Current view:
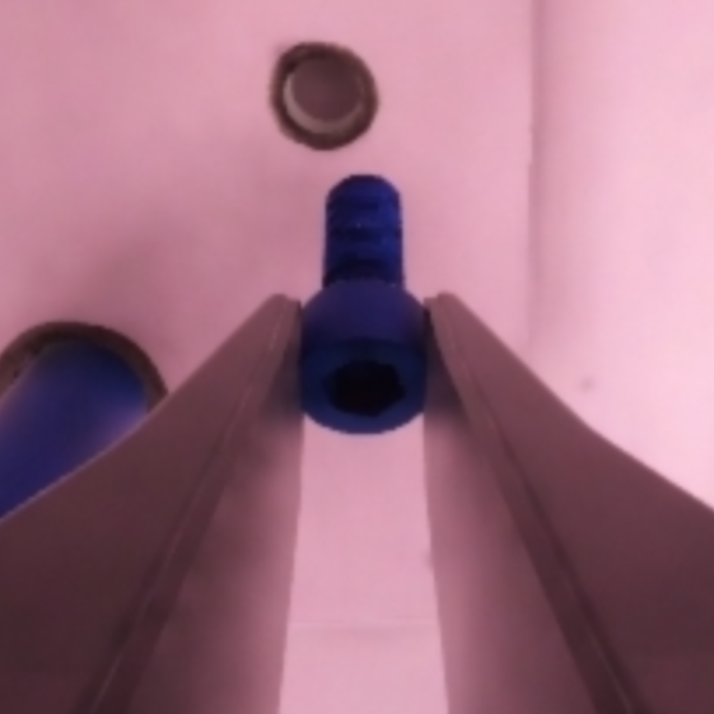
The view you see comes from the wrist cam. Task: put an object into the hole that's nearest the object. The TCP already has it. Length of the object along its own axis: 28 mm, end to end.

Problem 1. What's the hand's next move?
Tilt the object's back end 23° toward the top of the picture, pivoting on its leading end. Shift the object 4.8 mm left and 10.0 mm toward the top of the picture. Then guide it straight in.
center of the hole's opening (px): (322, 96)
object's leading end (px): (363, 202)
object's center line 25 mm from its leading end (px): (363, 365)
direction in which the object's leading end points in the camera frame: [-0.05, -0.64, 0.77]

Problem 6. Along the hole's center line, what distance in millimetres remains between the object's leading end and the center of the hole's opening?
Hard to tell when looking along the axis: roughly 3 to 17 mm. A side view would settle it.
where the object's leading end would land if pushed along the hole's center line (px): (365, 180)
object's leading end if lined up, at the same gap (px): (316, 110)
